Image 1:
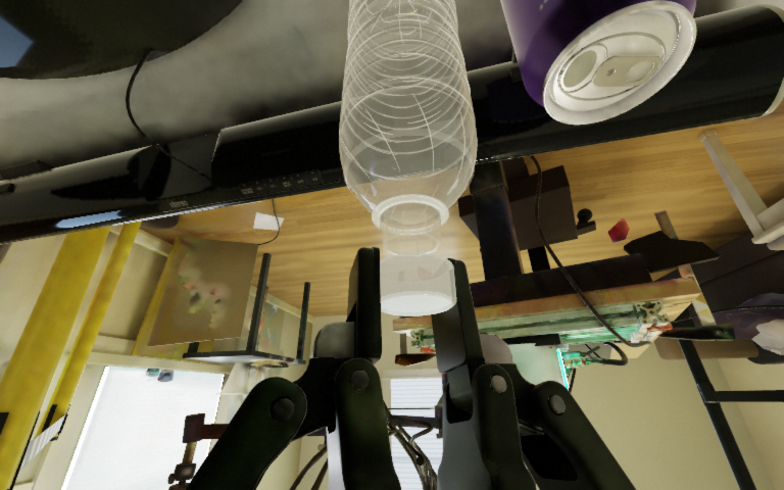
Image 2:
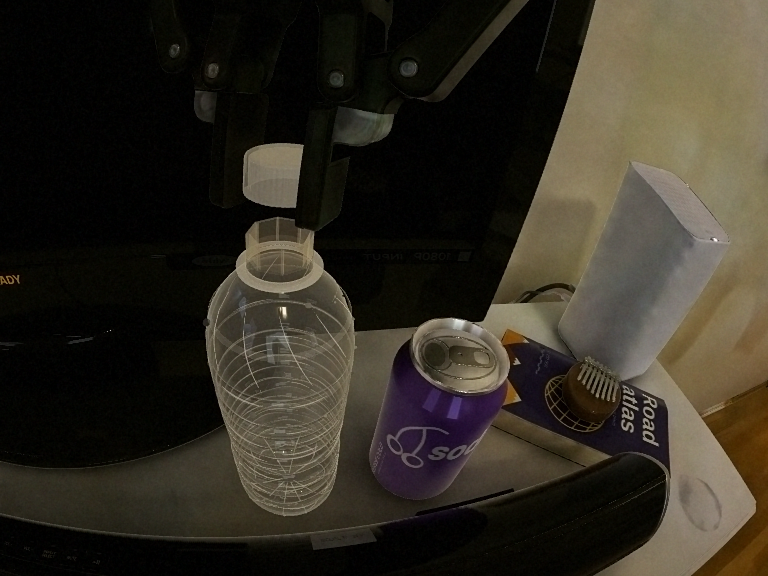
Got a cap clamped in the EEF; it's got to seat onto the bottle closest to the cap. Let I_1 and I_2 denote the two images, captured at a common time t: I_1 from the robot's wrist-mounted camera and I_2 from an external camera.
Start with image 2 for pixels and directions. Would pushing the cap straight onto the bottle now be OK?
No. Move the cap 1.3 mm to the left and 6.5 mm toward the viewer. Then guide it straight on.
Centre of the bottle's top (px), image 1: [410, 245]
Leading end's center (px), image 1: [412, 269]
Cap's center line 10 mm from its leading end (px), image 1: [414, 296]
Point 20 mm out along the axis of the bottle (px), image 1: [412, 294]
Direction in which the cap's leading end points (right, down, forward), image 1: [-0.01, -0.89, 0.45]
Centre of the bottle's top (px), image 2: [279, 232]
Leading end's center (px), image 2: [285, 190]
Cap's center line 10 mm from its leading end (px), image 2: [286, 163]
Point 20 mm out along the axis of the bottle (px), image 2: [281, 178]
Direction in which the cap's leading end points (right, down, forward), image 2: [-0.16, 0.81, 0.56]
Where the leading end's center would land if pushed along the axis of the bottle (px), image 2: [283, 223]
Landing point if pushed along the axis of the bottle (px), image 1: [411, 238]
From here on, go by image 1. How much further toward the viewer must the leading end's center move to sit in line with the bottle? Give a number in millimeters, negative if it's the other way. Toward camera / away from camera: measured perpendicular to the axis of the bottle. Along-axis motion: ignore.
-6.7
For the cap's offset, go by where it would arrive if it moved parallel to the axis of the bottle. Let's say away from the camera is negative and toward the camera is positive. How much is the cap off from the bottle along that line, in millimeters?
+6.7 mm
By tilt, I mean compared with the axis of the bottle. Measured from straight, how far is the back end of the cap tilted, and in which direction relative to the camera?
2°, toward the camera
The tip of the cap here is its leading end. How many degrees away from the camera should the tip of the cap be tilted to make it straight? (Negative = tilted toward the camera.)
-2°
